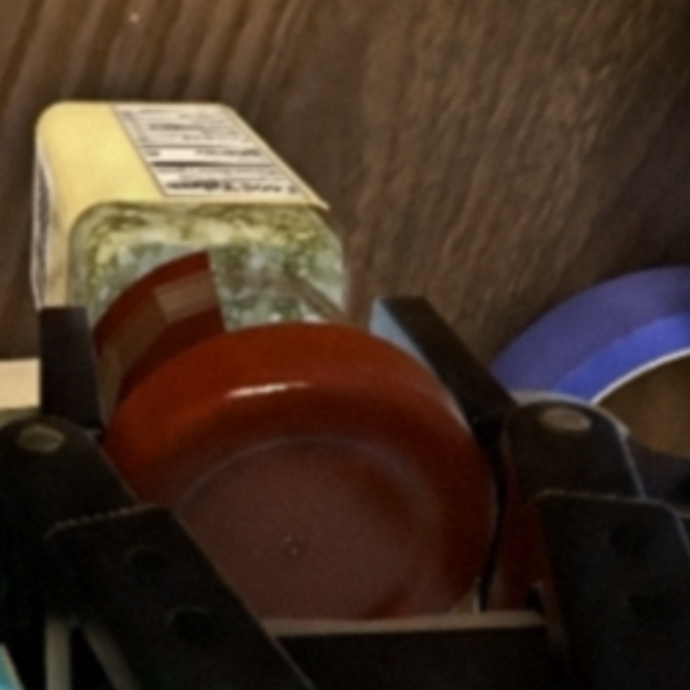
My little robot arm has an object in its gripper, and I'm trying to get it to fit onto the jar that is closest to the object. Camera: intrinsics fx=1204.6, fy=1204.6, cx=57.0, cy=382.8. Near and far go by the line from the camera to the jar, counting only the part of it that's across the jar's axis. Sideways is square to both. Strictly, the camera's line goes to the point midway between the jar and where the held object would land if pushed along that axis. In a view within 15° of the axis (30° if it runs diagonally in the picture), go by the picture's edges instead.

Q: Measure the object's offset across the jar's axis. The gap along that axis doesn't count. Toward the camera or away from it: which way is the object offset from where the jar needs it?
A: Toward

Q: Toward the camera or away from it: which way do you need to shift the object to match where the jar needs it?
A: Away

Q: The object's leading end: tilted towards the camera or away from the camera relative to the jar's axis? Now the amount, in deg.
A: Towards, 3°

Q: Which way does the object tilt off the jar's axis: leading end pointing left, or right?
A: Right
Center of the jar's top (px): [241, 423]
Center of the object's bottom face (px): [274, 486]
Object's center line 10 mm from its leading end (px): [291, 538]
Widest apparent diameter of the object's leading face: 383 px
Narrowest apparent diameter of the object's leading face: 300 px
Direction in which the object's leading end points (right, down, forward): [-0.04, -0.51, 0.86]
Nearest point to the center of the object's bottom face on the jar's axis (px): [280, 499]
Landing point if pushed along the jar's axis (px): [236, 410]
